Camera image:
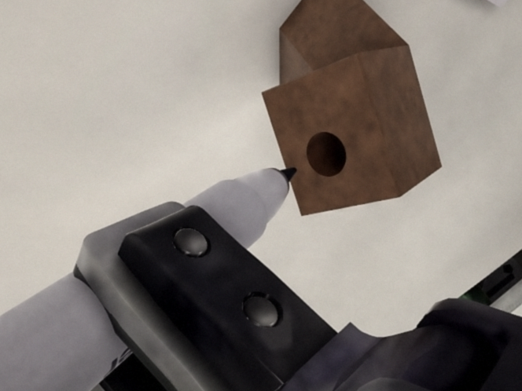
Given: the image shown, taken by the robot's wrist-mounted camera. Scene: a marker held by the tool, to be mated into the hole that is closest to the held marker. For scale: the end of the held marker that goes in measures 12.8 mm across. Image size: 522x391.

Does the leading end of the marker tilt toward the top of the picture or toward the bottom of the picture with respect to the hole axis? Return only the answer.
Up

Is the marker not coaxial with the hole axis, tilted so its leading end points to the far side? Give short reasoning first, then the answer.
If it were straight, the marker would be seen about 37° from end-on
It's seen about 34° from end-on
Its tail end leans 37 - 34 = 3° to the near side, so its leading end points to the far side
=> Yes

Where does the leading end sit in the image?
(290, 171)

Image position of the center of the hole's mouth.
(325, 154)

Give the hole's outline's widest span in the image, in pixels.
46 px

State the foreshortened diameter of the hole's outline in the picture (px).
38 px

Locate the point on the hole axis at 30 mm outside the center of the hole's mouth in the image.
(268, 179)

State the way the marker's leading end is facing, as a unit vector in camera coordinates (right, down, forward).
[0.46, -0.42, 0.78]

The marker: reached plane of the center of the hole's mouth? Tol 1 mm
No

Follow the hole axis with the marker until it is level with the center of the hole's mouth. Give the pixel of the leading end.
(327, 155)
